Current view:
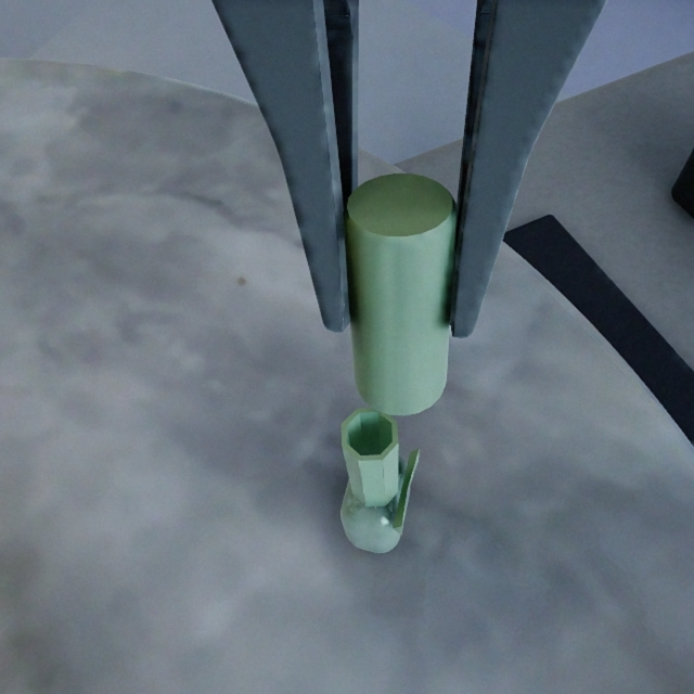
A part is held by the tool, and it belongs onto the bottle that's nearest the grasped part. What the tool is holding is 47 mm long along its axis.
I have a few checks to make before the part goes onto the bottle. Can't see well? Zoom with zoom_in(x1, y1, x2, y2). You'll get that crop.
zoom_in(200, 150, 590, 540)
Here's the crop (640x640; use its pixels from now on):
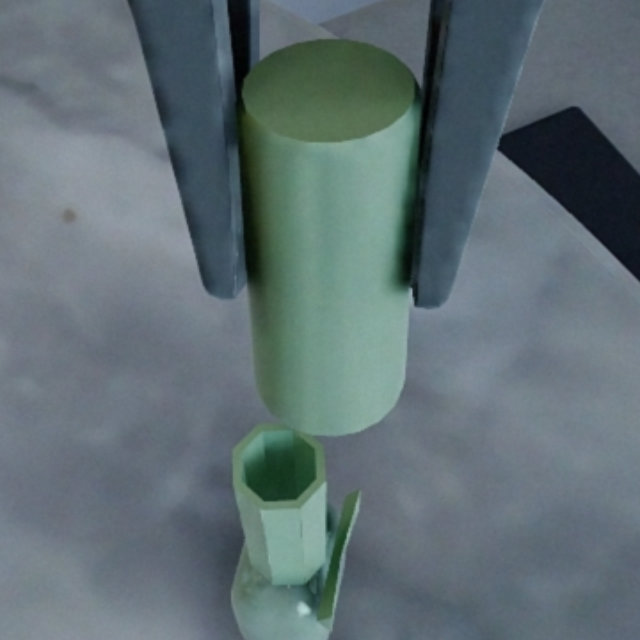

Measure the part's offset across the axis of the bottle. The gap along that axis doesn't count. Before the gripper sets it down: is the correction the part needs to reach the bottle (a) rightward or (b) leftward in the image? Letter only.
b

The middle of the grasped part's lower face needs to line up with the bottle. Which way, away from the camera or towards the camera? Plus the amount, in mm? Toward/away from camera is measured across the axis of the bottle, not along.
1.7 mm towards

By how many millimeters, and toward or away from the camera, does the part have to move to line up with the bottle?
1.7 mm toward the camera.

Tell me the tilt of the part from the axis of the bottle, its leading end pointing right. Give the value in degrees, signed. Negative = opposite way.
-0.4

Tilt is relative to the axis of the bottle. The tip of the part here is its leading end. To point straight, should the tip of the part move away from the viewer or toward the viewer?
away
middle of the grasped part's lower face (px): x=328, y=374
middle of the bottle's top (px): x=278, y=464
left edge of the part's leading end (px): x=253, y=377
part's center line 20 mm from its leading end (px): x=328, y=274
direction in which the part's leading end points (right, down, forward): [0.07, 0.65, 0.76]
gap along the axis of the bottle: 27.2 mm
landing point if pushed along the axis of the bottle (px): x=328, y=452
